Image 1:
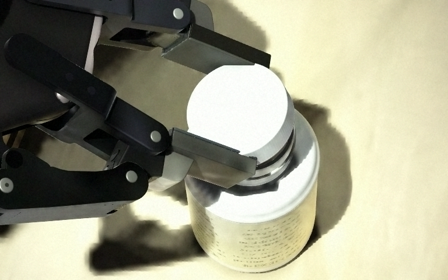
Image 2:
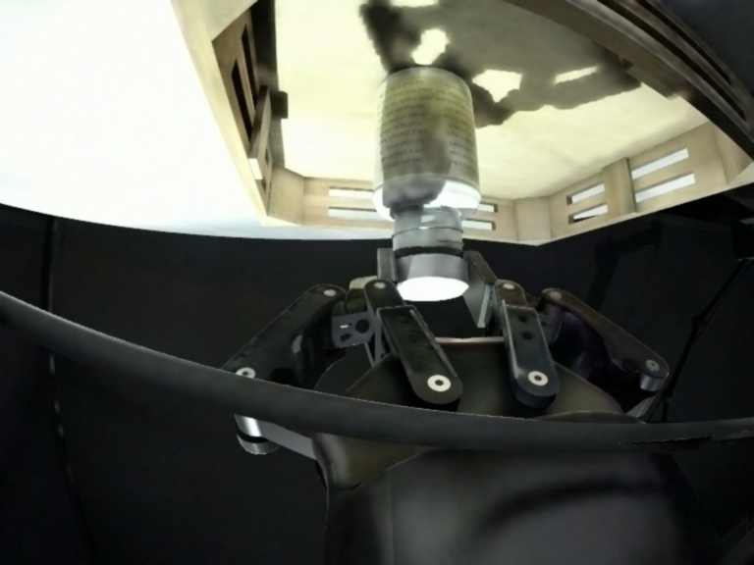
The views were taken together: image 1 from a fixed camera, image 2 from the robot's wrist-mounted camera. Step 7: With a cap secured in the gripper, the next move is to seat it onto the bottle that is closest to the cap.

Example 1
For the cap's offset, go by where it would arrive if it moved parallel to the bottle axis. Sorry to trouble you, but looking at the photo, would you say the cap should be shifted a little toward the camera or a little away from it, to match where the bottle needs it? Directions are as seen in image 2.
away
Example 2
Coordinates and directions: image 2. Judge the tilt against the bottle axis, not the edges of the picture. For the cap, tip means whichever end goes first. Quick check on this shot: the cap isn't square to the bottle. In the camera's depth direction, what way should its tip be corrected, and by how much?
Toward the camera, 13°
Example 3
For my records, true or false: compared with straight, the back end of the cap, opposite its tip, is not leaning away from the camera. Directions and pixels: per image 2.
True
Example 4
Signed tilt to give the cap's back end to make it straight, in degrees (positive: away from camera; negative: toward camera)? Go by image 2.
+13°
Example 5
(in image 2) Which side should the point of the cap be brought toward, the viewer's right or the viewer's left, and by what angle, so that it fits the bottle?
The viewer's right, 2°
